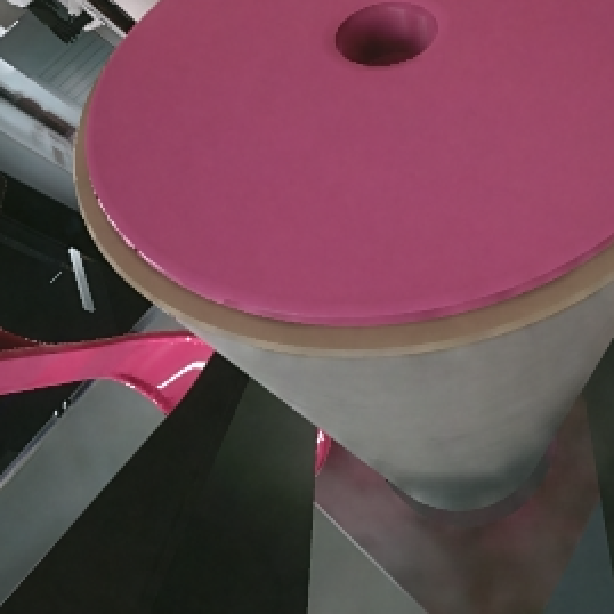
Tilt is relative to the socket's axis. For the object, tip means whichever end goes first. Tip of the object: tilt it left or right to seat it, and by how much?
Right by 2°

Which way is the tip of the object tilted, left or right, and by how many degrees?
Left, 2 degrees

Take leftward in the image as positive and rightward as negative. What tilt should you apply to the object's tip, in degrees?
-2°

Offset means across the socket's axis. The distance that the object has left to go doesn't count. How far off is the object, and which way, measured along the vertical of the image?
4 mm toward the top

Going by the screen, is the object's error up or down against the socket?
The error is up on the screen.

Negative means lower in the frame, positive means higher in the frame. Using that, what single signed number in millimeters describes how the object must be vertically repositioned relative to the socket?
-4 mm

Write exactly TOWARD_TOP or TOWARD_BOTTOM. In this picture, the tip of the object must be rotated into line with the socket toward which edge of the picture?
TOWARD_TOP
